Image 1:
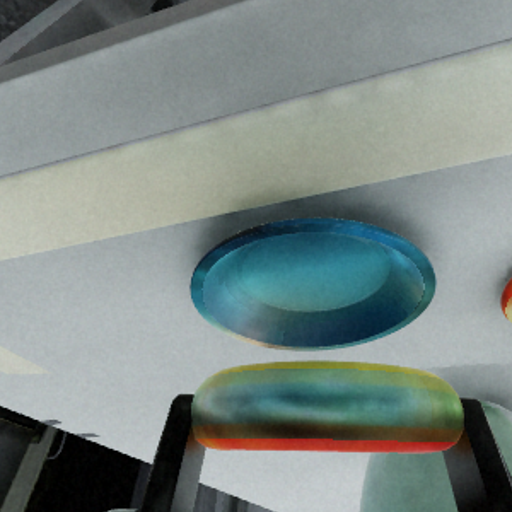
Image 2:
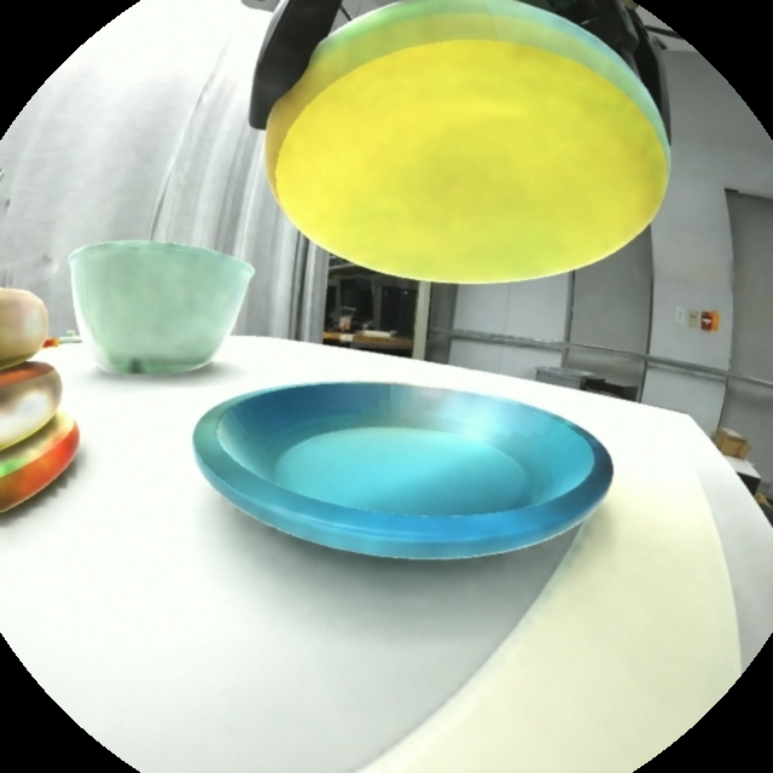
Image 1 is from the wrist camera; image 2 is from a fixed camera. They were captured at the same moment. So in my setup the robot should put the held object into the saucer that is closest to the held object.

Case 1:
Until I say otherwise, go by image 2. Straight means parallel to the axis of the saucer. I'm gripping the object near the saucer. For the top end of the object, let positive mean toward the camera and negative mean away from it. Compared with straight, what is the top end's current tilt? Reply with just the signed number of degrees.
-11

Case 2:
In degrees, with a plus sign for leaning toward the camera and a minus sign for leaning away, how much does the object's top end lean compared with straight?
-11°

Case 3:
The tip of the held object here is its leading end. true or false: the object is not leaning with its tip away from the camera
true

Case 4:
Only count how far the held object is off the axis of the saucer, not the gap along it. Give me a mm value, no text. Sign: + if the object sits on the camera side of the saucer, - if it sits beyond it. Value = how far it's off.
20.1

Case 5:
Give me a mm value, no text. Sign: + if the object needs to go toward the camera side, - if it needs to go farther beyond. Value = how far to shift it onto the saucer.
-20.1

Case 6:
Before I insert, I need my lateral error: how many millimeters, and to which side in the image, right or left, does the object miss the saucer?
10.8 mm, right

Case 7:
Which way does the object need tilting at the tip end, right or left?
Left

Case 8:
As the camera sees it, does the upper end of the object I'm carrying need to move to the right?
Yes
